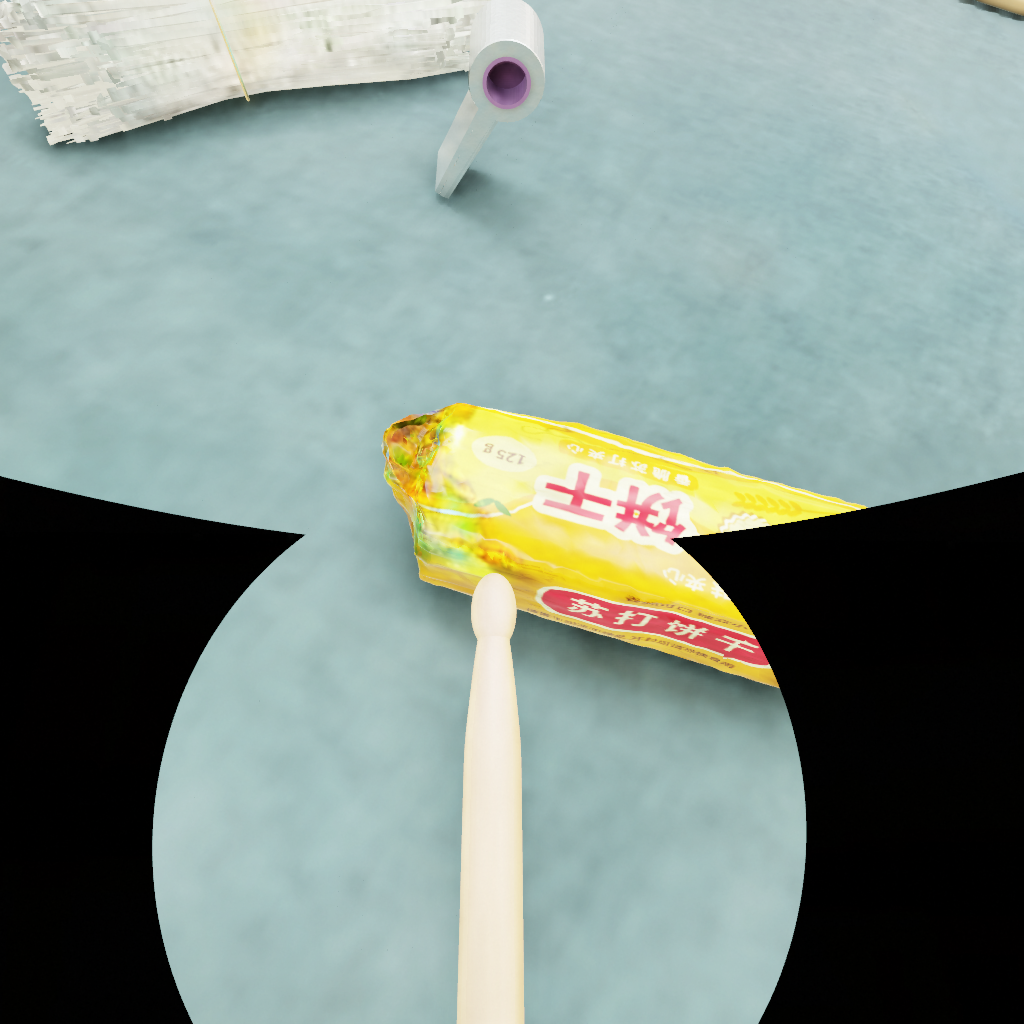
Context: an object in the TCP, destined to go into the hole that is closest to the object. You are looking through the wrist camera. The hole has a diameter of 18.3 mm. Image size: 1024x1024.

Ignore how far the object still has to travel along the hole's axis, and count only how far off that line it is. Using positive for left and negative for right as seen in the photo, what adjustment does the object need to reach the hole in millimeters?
-2.8 mm
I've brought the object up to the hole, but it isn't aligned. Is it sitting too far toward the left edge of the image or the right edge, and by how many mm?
The left edge, 2.8 mm
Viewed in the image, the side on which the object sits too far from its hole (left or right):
Left
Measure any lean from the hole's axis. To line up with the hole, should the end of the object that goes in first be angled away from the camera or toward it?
toward
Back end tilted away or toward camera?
toward
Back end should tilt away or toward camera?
away
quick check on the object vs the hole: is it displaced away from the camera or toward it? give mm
away from the camera, 4.2 mm
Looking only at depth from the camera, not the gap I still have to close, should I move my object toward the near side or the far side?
Toward the near side.
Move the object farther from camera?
No
